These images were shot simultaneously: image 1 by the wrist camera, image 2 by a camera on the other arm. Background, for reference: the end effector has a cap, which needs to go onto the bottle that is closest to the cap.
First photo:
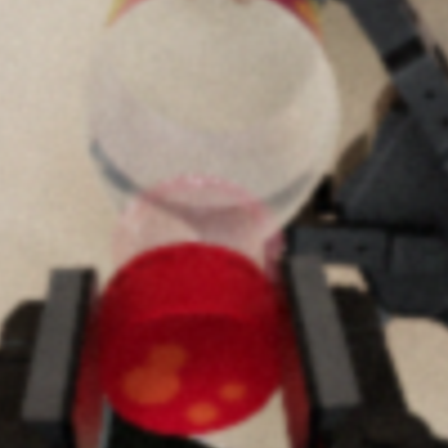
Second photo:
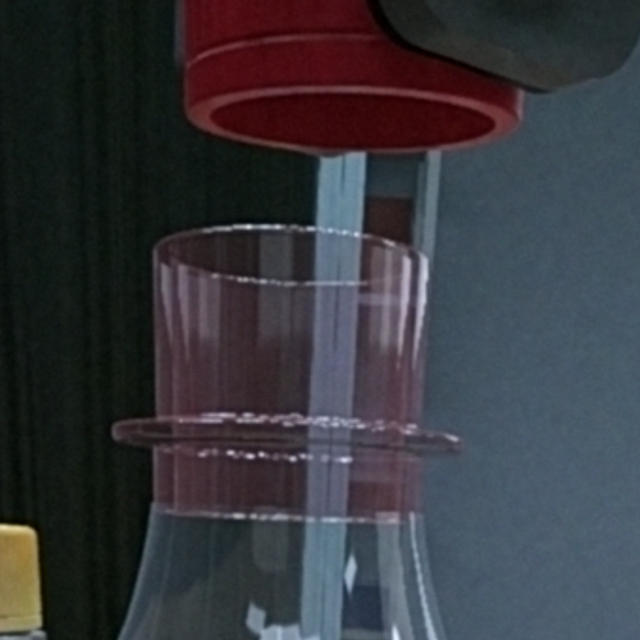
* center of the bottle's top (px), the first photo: (193, 297)
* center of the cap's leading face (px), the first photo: (188, 310)
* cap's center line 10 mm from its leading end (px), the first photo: (190, 353)
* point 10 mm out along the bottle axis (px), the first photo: (190, 333)
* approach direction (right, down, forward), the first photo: [0.10, -0.45, 0.89]
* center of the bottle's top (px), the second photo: (292, 256)
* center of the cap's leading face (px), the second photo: (352, 124)
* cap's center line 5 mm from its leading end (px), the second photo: (354, 51)
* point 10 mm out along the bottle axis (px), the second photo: (297, 120)
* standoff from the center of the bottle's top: 10.8 mm
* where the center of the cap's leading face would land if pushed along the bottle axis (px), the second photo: (345, 266)
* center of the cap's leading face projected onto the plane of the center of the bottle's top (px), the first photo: (190, 272)

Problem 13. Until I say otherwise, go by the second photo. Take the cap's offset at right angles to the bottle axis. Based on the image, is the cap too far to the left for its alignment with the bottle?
No

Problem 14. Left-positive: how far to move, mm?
4.8 mm

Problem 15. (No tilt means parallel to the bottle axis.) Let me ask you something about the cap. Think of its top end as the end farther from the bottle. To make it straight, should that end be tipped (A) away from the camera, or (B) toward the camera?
A

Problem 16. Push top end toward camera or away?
away

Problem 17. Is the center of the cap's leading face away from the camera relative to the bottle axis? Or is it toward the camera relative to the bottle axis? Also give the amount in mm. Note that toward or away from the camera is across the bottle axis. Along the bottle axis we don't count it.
2.9 mm away

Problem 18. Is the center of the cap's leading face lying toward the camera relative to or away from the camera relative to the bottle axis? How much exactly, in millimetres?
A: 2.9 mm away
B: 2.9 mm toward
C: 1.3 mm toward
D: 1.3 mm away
A

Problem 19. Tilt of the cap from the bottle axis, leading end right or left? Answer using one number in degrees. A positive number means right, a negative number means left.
1

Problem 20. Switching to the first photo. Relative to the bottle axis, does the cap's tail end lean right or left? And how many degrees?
5° right

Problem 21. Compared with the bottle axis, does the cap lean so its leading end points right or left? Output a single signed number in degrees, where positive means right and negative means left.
-5
